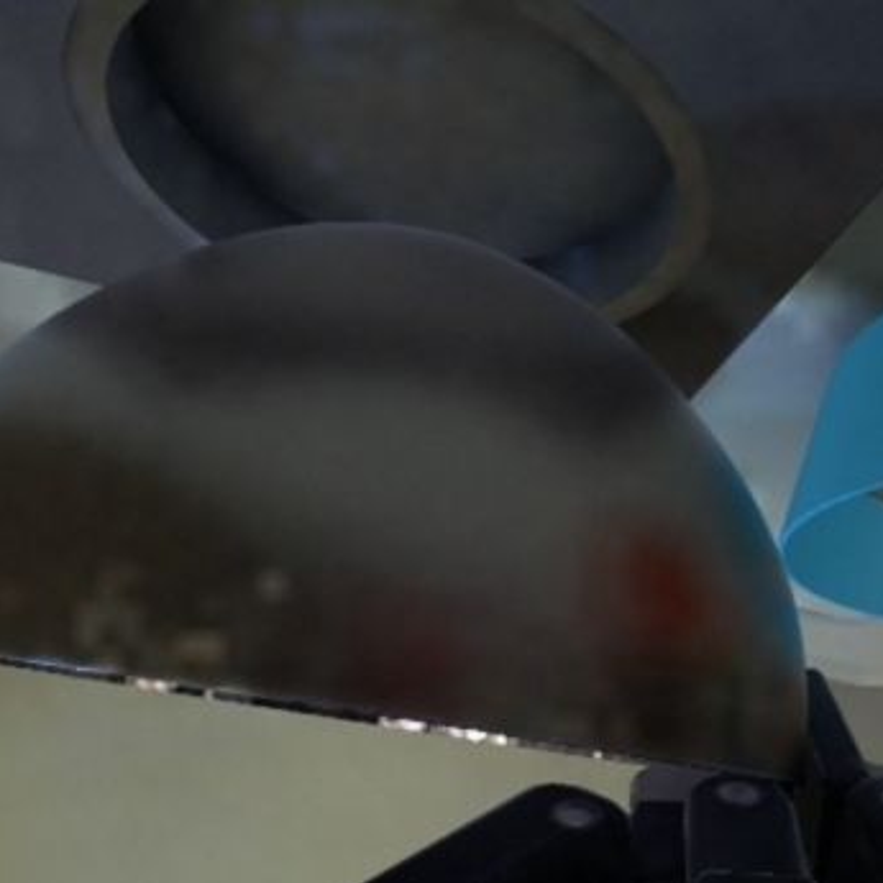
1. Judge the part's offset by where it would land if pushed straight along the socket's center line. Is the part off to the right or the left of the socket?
It's off to the right.

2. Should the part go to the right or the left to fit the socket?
It should go to the left.

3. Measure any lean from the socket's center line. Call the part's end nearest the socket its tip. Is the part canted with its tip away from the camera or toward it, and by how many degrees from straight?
Tip toward the camera, 8°

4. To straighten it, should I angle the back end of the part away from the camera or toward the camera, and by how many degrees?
Toward the camera, 8 degrees
